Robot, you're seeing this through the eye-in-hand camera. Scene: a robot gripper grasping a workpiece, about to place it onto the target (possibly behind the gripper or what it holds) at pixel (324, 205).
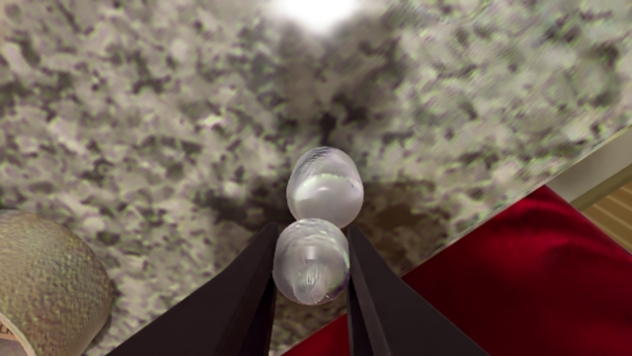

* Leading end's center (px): (312, 249)
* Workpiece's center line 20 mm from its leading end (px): (309, 291)
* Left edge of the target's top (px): (300, 204)
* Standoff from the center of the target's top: 21.5 mm
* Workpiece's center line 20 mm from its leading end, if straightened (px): (309, 289)
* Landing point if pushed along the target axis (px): (315, 218)

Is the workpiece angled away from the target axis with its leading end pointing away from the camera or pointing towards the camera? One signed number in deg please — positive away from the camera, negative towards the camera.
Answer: -1.2

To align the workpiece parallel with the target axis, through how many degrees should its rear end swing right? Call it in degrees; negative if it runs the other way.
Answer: +0.1

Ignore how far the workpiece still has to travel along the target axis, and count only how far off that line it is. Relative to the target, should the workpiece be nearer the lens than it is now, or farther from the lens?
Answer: Nearer

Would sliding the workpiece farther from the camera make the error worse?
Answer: Yes
